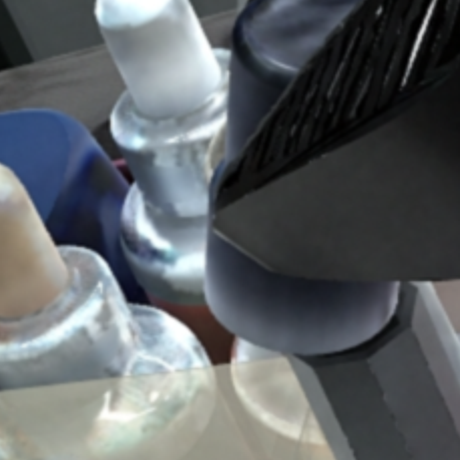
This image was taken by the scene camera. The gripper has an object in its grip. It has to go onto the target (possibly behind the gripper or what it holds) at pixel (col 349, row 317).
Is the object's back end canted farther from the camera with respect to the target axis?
No
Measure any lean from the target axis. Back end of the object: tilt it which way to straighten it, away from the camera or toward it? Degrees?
Away from the camera, 9°
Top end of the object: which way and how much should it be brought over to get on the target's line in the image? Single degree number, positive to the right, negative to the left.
-22°
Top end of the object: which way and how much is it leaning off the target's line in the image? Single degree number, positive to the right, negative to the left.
22°
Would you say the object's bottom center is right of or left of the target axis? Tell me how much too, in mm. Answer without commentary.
3.6 mm left
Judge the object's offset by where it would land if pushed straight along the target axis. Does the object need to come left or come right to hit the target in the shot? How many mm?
Right, 3.6 mm
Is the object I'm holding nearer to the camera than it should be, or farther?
It's nearer than it should be.
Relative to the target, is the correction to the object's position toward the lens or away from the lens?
Away from the lens
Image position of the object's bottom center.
(300, 289)
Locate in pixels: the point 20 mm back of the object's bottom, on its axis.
(311, 145)
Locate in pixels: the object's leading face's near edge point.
(324, 353)
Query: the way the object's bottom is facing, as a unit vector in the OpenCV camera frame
[-0.09, 0.76, 0.64]
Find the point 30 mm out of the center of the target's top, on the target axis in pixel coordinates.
(254, 108)
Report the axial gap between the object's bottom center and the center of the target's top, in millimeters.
8.2
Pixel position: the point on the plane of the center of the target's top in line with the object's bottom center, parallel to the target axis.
(326, 344)
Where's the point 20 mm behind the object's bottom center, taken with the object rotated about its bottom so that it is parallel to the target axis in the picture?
(235, 149)
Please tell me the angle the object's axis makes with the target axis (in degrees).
23
